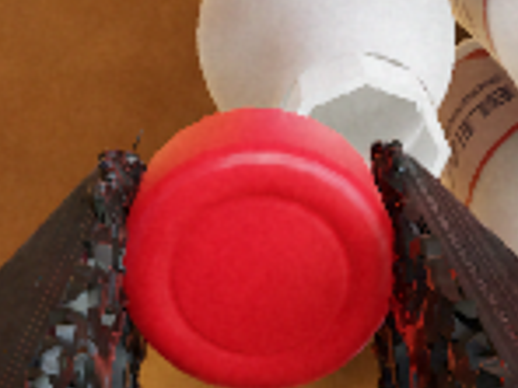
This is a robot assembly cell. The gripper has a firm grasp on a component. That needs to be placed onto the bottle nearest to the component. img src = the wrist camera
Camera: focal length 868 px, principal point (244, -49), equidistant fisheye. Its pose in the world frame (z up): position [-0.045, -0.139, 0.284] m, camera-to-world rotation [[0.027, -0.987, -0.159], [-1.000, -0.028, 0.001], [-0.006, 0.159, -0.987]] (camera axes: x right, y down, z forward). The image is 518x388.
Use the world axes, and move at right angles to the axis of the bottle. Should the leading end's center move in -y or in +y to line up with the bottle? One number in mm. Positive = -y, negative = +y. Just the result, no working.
15.0
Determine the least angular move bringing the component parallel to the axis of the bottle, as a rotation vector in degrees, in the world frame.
[0, -6, 0]
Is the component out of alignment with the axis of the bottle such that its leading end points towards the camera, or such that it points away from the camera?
Away
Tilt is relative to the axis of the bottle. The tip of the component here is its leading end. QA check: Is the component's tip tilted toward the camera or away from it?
The tip is tilted 6° away from the camera.
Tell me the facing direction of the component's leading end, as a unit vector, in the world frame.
[-0.10, 0.00, -0.99]
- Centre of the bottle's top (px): (365, 156)
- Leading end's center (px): (257, 229)
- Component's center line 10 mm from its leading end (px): (258, 264)
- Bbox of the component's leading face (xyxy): [130, 107, 384, 338]
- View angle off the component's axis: 22 degrees
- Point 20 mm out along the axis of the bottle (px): (386, 220)
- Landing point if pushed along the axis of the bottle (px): (256, 159)
